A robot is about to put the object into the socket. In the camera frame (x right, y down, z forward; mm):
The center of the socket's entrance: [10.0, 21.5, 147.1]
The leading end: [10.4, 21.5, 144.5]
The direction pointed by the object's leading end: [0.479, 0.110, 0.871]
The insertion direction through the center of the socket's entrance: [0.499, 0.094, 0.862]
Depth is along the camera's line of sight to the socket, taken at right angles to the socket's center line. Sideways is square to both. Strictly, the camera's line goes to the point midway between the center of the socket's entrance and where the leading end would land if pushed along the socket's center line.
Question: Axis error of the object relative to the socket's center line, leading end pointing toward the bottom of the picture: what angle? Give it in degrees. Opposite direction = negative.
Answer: 1

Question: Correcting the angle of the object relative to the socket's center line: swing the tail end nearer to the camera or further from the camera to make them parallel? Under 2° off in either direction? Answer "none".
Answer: none

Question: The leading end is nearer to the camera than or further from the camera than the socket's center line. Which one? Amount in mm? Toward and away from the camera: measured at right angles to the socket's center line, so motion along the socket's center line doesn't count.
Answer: 1.6 mm nearer

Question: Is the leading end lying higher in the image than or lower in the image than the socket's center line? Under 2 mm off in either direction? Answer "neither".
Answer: neither
